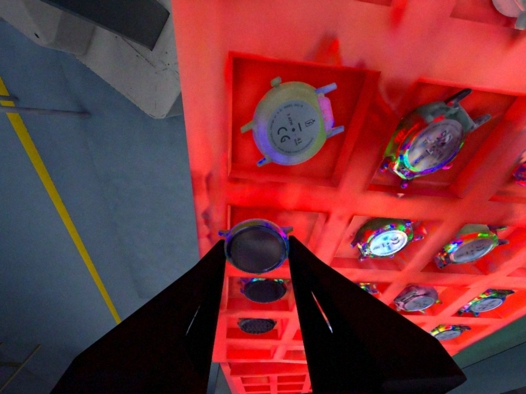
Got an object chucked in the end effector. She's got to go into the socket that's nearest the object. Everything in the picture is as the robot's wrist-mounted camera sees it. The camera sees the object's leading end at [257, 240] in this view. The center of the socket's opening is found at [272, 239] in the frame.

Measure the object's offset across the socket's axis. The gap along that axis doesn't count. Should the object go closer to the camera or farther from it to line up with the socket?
Farther

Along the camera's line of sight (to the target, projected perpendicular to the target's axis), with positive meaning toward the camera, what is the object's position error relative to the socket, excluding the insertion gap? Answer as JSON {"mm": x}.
{"mm": 5.1}

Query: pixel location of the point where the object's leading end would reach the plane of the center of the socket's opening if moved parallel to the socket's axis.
[257, 235]

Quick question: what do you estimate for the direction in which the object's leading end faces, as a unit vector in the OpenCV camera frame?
[-0.02, -0.38, 0.92]

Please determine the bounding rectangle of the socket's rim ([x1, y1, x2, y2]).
[226, 204, 328, 266]

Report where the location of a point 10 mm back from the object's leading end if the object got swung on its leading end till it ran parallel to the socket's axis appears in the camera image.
[256, 252]

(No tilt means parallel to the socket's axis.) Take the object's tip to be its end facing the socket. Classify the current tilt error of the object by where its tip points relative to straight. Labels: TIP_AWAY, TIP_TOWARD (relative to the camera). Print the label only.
TIP_AWAY

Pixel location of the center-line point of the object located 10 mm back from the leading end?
[256, 250]

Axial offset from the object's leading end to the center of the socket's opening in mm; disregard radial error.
5.6 mm
